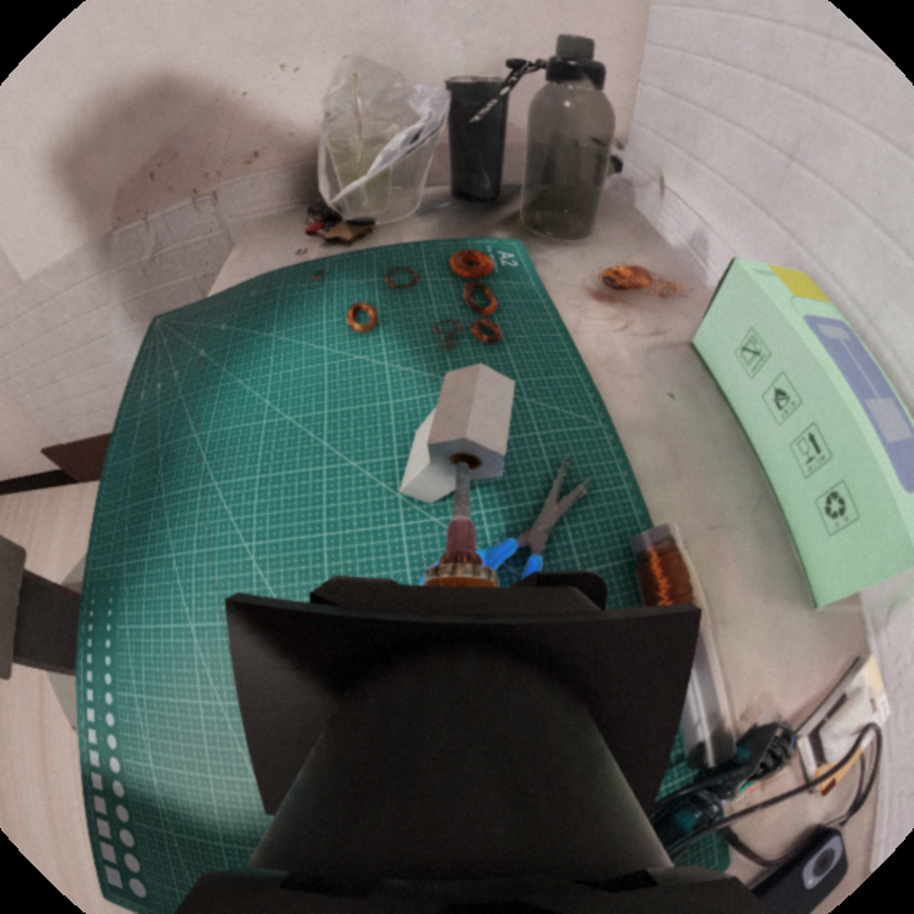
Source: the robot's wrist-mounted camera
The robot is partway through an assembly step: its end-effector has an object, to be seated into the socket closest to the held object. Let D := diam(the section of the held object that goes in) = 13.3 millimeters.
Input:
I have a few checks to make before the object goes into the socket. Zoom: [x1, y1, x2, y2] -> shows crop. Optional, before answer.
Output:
[380, 410, 530, 560]
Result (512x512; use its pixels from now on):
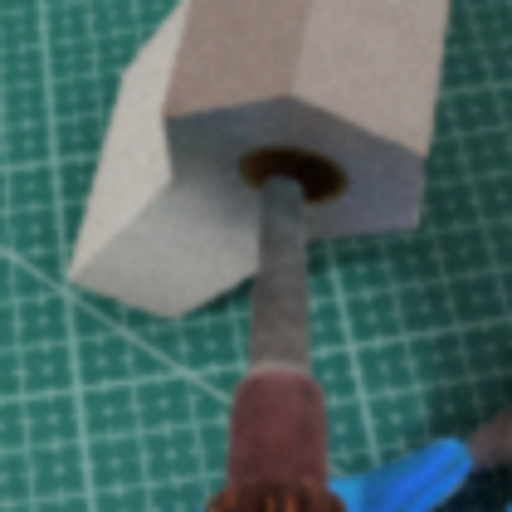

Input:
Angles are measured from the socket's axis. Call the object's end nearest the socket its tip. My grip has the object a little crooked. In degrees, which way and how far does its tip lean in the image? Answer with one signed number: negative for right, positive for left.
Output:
9°

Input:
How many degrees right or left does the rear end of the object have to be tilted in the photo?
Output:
9° left.

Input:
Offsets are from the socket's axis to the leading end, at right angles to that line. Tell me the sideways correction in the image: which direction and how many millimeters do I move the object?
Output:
Right, 1.3 mm

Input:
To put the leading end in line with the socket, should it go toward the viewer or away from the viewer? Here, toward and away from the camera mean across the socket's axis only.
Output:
Away

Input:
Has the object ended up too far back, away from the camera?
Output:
No
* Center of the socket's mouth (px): (293,175)
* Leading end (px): (282,185)
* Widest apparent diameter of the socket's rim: 94 px
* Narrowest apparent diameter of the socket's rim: 46 px
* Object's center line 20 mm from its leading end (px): (280,312)
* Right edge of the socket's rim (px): (339,185)
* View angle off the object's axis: 61 deg
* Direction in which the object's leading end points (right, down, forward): [0.02, -0.87, 0.50]
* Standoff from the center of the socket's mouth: 5.1 mm
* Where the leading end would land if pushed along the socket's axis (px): (288,155)
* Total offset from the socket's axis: 5.8 mm
